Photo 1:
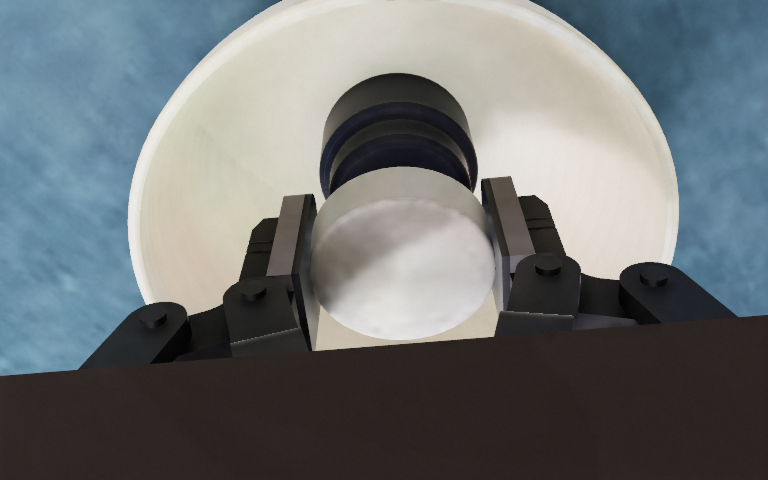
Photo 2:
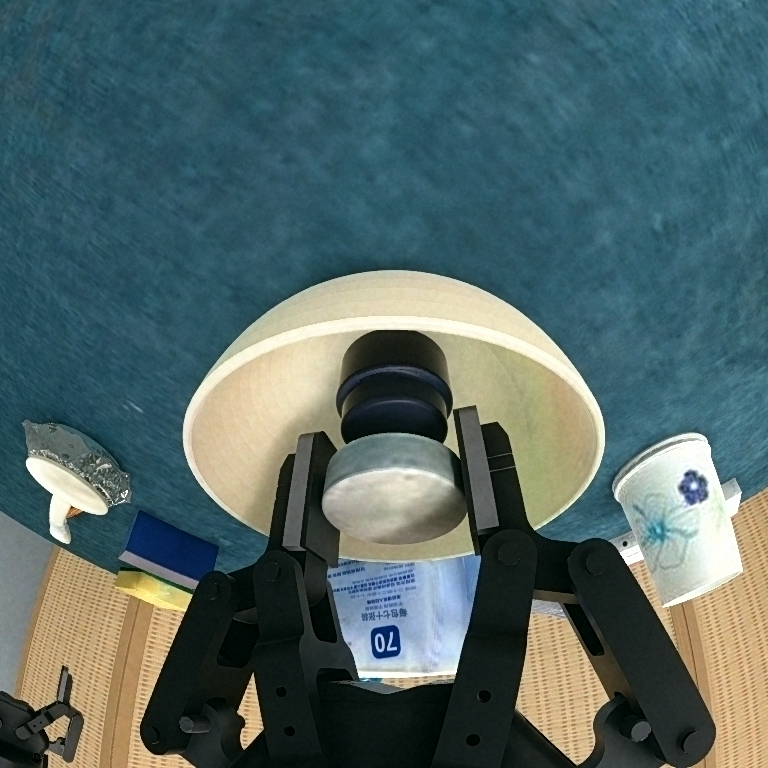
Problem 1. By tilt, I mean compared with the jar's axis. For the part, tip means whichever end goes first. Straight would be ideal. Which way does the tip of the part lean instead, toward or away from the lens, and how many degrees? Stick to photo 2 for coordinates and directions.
Away from the lens, 5°
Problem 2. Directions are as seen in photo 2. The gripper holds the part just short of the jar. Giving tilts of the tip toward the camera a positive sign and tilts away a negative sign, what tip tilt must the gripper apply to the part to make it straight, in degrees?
+5°
